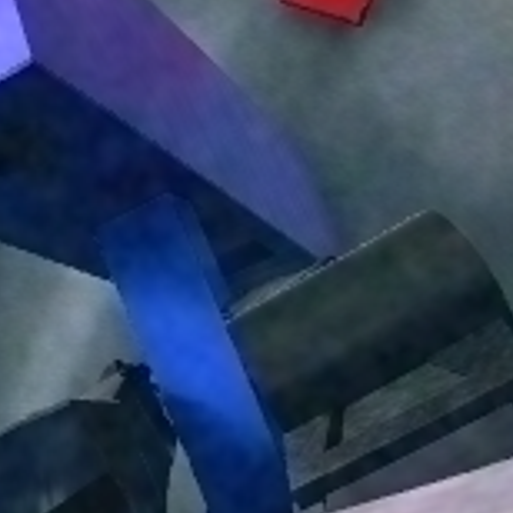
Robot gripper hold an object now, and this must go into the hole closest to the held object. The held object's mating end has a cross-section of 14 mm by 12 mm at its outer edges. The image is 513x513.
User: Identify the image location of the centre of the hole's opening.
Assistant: (144, 219)
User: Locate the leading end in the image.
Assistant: (141, 213)
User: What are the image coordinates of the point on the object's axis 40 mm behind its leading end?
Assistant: (238, 443)
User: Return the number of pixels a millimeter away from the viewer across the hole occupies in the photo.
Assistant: 2.1
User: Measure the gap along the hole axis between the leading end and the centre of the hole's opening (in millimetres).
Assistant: 3.0 mm
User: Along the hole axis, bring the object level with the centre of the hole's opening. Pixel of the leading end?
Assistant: (136, 197)
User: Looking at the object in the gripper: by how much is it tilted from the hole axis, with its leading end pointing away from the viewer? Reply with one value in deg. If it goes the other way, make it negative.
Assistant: -9
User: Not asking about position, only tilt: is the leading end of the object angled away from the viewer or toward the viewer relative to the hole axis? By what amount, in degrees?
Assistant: Toward, 9 degrees
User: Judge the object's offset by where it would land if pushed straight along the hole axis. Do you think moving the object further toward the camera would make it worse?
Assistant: Yes
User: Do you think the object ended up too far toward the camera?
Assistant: Yes
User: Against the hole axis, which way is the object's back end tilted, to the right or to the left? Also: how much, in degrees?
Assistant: Right, 5 degrees
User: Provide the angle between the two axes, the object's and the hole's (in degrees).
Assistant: 10 degrees
